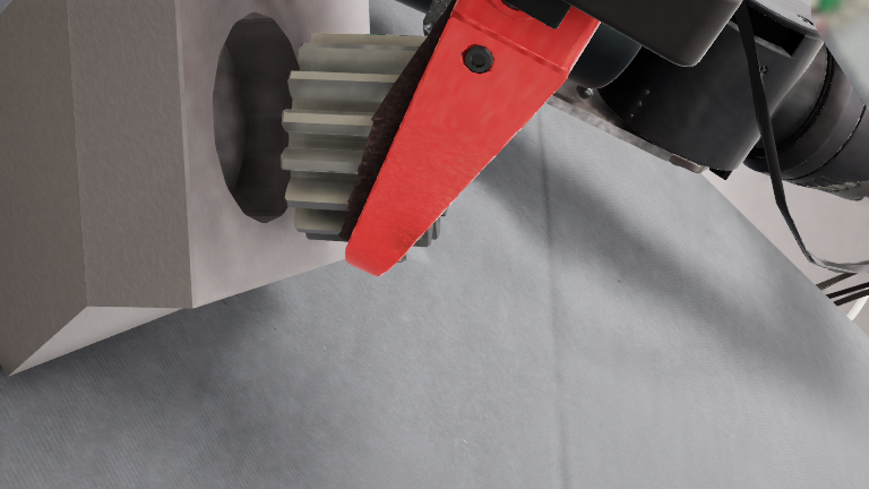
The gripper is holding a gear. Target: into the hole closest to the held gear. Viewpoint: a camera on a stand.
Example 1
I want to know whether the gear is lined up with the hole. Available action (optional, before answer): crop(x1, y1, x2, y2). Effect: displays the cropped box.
crop(130, 30, 540, 440)
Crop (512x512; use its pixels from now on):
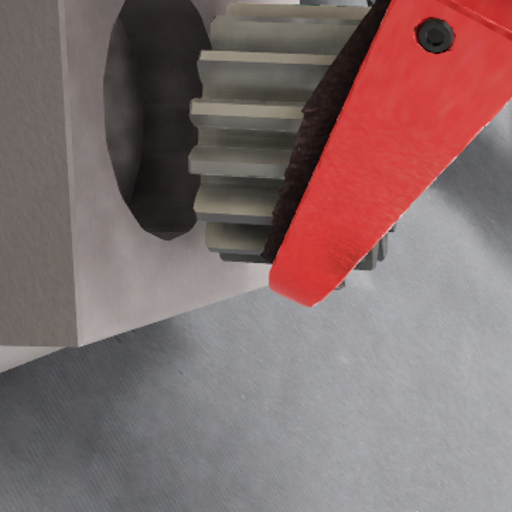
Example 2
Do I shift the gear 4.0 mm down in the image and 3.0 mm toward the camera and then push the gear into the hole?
Not yet. That move goes the wrong way. Swing the gear's back end 4.3 degrees up in the image and 6.7 degrees toward the camera, pivoting on its leading end. Shift the gear 4.0 mm up in the image and 3.0 mm toward the camera. Then push it straight in.
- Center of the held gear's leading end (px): [229, 132]
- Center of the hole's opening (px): [167, 109]
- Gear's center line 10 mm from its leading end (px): [287, 135]
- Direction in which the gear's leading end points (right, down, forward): [-0.98, -0.06, 0.21]
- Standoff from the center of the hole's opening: 9.7 mm
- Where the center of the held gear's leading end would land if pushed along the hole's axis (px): [176, 133]
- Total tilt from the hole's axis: 8.0 degrees
